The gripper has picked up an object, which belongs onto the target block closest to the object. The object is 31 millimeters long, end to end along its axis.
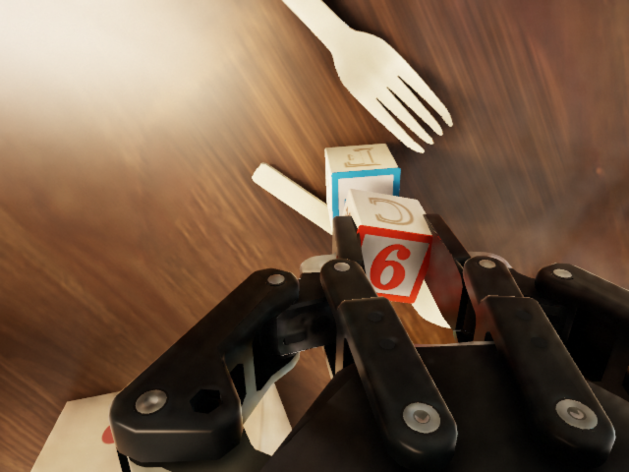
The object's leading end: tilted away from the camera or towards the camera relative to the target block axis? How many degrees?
0 degrees
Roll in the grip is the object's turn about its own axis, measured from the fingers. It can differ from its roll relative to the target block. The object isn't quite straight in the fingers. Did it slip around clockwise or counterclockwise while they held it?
It slipped around clockwise, 11 degrees.
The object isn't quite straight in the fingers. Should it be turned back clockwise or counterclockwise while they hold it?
It should be turned back counterclockwise, 11 degrees.
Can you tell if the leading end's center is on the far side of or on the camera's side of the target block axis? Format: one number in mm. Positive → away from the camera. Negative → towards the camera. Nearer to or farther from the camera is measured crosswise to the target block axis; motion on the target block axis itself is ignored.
6.4
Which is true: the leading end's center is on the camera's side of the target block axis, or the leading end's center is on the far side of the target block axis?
Far side
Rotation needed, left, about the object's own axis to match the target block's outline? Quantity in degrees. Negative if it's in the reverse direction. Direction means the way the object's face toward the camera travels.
15
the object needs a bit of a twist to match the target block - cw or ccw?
ccw
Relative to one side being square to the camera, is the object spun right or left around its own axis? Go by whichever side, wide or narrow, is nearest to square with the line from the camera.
Right
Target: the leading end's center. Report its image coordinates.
x=374, y=225
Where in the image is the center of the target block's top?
x=365, y=201
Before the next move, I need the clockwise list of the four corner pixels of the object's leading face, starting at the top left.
x=348, y=187, x=418, y=199, x=397, y=260, x=332, y=250
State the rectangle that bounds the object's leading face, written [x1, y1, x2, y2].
[332, 187, 418, 260]
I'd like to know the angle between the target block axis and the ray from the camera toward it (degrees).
27 degrees
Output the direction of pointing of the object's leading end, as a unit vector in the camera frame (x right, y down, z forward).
[-0.03, -0.50, 0.86]
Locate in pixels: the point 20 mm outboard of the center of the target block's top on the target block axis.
x=372, y=224
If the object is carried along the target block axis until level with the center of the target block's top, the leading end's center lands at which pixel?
x=370, y=213
